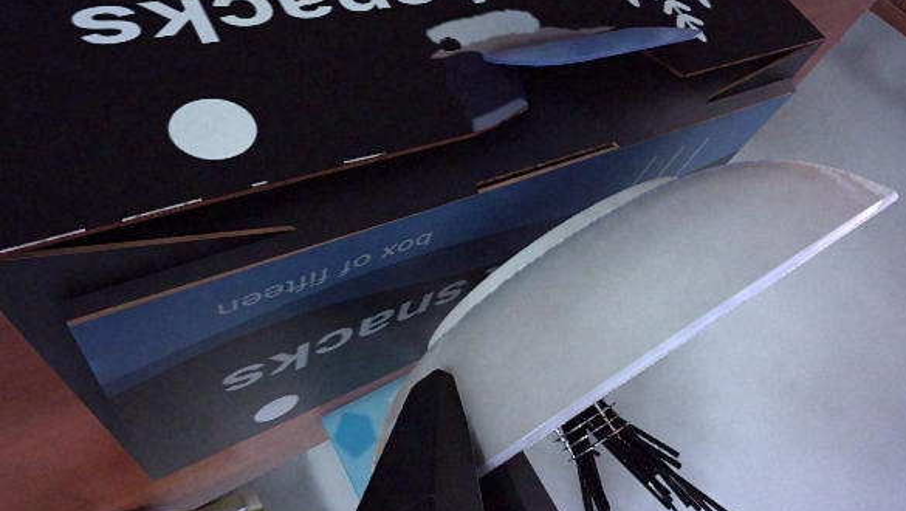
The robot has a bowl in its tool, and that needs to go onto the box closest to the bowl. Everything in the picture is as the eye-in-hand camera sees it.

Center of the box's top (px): (490, 279)
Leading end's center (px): (558, 275)
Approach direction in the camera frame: [-0.51, -0.80, 0.32]
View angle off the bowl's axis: 78°
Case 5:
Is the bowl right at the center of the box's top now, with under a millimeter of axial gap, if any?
No
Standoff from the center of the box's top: 11 mm
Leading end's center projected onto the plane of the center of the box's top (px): (540, 248)
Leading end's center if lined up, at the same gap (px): (507, 307)
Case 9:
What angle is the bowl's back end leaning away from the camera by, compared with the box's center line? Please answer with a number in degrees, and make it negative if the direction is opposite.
1
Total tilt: 1°
